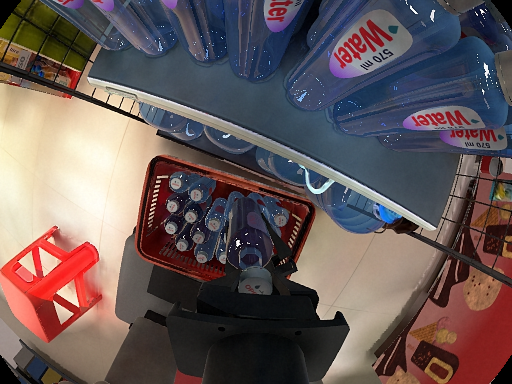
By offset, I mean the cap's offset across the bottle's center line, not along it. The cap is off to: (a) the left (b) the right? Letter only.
b
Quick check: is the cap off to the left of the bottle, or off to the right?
It's off to the right.
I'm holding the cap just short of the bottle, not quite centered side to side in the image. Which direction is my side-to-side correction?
Leftward.
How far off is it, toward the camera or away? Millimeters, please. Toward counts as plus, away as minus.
-3 mm
